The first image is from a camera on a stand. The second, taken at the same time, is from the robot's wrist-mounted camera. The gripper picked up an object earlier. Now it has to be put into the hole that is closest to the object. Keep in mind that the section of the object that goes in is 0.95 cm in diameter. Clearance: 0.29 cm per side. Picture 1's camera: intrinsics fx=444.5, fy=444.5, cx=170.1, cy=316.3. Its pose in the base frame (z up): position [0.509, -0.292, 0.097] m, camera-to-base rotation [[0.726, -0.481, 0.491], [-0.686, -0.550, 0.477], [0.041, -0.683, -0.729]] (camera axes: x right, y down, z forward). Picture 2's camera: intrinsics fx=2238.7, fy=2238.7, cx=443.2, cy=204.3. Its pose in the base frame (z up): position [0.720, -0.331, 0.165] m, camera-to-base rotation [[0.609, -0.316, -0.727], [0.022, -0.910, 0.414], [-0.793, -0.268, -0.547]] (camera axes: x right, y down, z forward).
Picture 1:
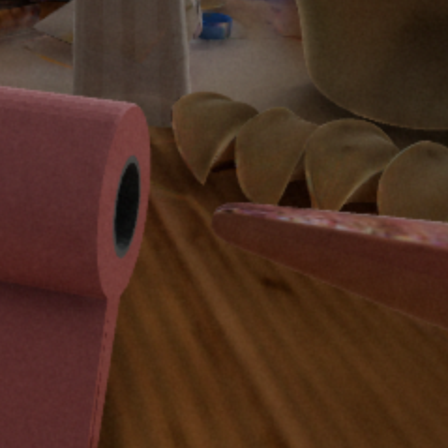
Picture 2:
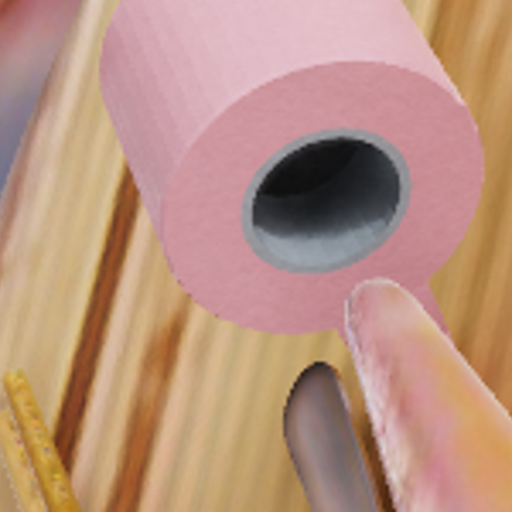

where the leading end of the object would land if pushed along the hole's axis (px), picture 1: (128, 204)
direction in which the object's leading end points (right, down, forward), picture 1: [-0.96, -0.26, 0.10]
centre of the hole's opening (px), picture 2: (326, 202)
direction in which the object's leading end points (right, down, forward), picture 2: [-0.35, -0.62, 0.70]
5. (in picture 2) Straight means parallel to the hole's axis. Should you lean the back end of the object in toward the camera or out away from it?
toward
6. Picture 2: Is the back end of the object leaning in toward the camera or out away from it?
away
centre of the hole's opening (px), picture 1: (128, 208)
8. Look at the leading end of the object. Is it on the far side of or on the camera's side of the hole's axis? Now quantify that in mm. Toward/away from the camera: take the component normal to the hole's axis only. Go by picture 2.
camera's side, 0.5 mm
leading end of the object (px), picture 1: (213, 218)
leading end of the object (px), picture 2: (368, 291)
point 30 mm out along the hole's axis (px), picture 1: (299, 235)
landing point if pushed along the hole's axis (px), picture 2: (322, 200)
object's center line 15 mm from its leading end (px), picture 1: (299, 239)
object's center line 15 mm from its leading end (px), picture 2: (423, 401)
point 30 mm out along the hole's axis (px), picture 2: (423, 394)
